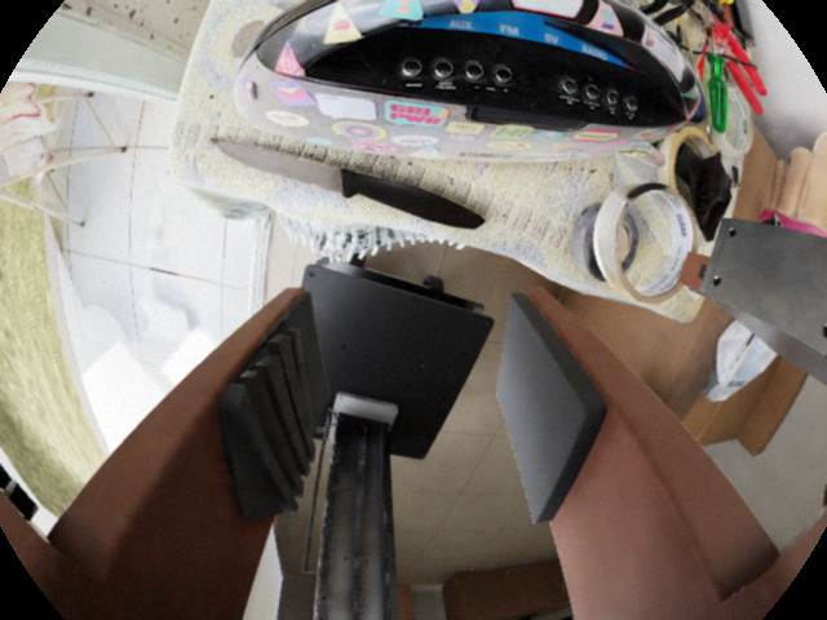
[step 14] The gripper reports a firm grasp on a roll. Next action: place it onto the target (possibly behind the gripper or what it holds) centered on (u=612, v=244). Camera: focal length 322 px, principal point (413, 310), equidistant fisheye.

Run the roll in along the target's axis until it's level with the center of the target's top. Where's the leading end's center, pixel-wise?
(616, 231)
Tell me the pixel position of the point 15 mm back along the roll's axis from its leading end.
(650, 241)
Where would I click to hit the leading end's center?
(639, 238)
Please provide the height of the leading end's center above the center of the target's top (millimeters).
30.9 mm
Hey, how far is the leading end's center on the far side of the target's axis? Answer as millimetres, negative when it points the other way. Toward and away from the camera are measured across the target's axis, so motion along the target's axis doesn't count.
0.5
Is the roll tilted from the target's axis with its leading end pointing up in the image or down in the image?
Down
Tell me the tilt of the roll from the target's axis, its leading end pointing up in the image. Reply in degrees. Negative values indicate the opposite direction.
-4
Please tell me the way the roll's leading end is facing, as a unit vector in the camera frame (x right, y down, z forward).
[0.00, -0.31, 0.95]
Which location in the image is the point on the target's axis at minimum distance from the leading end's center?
(634, 253)
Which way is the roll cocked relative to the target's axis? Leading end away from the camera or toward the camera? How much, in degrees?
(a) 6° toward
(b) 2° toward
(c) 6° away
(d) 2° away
c
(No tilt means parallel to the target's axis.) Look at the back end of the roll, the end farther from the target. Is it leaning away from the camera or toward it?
Toward it
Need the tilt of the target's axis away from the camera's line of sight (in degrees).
41°
